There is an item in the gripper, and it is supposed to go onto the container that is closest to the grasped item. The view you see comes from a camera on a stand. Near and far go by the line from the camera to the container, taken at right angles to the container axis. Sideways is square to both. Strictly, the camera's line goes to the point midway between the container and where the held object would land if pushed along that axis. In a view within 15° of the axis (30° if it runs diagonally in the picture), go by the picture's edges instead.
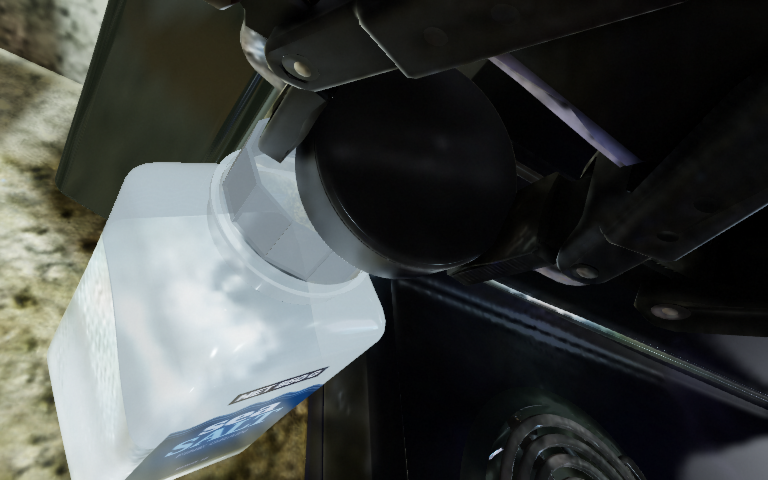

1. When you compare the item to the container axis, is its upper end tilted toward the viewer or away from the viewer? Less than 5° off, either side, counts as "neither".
Toward
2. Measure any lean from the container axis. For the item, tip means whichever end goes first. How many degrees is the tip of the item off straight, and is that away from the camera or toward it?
27°, away from the camera
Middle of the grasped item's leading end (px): [391, 178]
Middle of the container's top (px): [329, 178]
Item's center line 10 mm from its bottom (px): [409, 165]
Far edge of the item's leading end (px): [445, 118]
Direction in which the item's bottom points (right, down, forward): [-0.43, 0.22, 0.88]
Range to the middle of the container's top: 14.7 cm
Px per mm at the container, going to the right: 3.6
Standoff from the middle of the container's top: 12.9 mm
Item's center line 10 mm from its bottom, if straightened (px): [414, 153]
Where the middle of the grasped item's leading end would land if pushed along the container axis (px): [365, 206]
